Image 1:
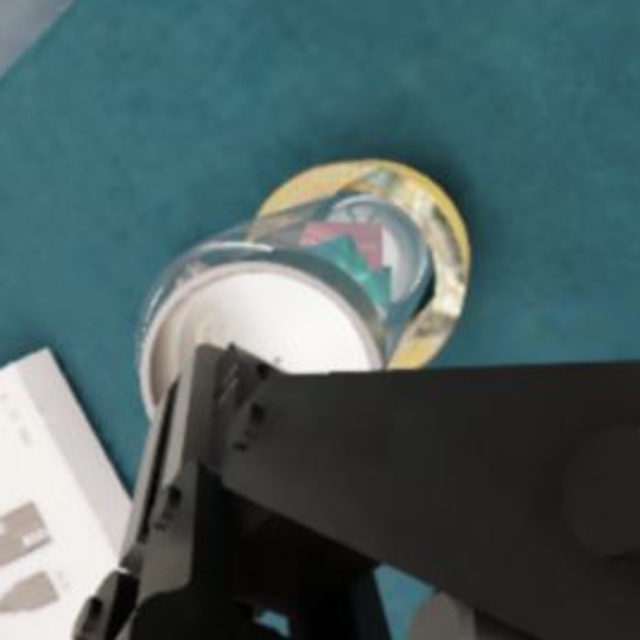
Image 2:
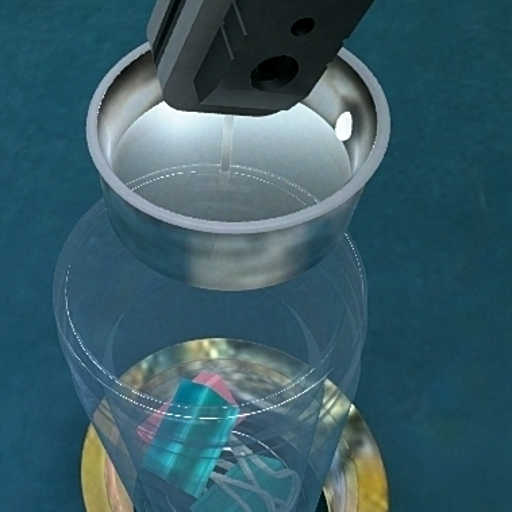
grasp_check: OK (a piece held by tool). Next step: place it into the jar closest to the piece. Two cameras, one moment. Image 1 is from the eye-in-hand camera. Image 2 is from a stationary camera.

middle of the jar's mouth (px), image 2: (198, 276)
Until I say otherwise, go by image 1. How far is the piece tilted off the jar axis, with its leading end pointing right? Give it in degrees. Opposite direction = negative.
-3
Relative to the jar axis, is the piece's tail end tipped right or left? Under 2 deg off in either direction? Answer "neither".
right
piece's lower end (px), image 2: (223, 189)
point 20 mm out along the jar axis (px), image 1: (211, 386)
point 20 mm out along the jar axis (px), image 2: (193, 221)
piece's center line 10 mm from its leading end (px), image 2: (226, 156)
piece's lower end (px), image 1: (285, 350)
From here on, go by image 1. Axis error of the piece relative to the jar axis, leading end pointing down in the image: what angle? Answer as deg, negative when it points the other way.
-2
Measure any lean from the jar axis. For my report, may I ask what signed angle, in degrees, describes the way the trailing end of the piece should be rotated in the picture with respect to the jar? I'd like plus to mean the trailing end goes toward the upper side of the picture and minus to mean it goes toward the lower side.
+2°
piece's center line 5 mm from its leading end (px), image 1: (279, 357)
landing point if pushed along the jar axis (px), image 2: (224, 217)
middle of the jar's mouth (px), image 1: (243, 358)
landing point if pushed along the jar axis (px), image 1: (297, 338)
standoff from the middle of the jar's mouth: 0.0100 m
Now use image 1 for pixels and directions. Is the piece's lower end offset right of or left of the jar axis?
right
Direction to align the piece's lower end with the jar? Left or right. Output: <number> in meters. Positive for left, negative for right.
0.0142
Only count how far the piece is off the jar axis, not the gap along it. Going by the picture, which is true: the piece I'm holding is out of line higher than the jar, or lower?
higher
